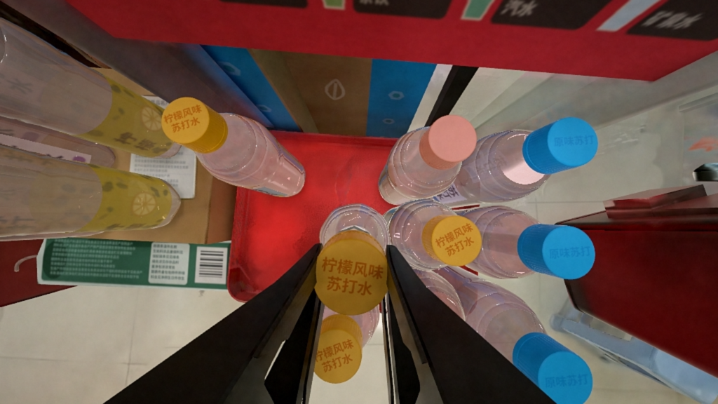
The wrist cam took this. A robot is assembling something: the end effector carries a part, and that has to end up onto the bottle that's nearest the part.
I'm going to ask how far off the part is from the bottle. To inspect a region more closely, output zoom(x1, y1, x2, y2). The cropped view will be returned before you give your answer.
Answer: zoom(290, 190, 420, 320)
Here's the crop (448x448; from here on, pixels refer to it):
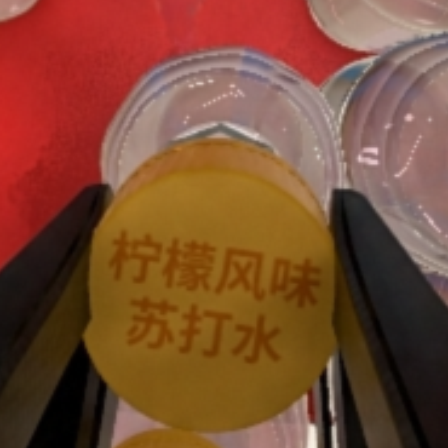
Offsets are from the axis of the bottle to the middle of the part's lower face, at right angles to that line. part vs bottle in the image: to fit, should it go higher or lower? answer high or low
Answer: high
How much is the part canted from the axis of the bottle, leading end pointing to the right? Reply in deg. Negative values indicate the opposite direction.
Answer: 0.0
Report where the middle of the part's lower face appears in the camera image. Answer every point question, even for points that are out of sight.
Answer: (215, 253)
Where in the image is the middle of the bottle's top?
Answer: (218, 198)
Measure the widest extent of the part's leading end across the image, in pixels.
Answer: 232 px
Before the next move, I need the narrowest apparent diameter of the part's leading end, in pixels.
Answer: 230 px
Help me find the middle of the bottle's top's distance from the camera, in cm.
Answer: 13.5 cm
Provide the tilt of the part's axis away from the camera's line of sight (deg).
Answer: 16.4 deg
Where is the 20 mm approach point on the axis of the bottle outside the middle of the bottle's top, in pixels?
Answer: (214, 216)
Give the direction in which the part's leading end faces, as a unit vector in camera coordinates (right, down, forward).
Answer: [0.00, -0.01, 1.00]
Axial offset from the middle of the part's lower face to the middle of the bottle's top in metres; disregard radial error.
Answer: Hard to tell from nearly end-on: about 0.018 to 0.032 m. A side view would settle it.
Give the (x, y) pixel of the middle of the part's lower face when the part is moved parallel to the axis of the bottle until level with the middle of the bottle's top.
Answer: (220, 219)
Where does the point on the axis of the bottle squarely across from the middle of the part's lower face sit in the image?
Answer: (212, 226)
